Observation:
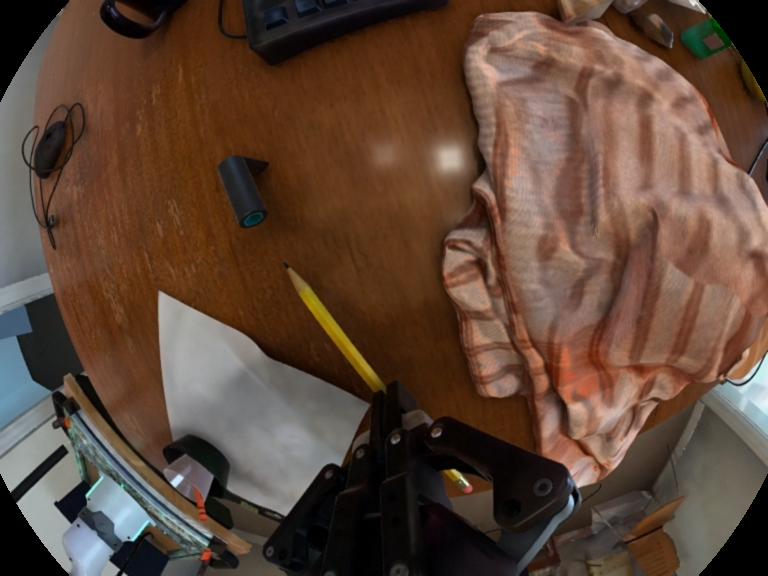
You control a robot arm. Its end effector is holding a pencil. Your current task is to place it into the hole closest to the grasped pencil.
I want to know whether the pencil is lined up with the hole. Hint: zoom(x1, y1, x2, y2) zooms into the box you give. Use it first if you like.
zoom(220, 210, 360, 350)
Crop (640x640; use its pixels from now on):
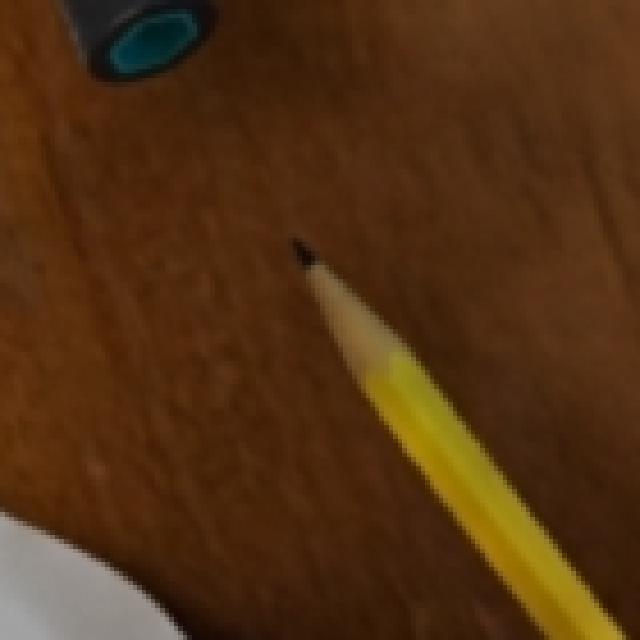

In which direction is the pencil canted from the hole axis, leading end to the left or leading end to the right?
left

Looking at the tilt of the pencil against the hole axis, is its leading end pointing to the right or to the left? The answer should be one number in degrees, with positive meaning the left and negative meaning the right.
+8

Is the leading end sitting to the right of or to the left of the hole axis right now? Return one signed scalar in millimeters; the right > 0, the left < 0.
+4.9

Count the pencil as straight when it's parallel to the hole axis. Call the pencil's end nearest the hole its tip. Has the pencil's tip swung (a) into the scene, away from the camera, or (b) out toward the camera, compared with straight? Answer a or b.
b

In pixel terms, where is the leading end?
[291, 235]

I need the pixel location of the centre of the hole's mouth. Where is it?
[153, 42]

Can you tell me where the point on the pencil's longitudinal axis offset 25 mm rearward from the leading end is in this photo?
[417, 414]

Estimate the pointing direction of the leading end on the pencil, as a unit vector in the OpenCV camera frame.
[-0.58, -0.81, -0.08]

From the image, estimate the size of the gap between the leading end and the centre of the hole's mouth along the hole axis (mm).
29.3

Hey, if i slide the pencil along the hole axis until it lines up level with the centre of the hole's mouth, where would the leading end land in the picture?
[192, 29]

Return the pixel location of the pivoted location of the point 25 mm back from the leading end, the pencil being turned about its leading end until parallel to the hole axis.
[390, 429]
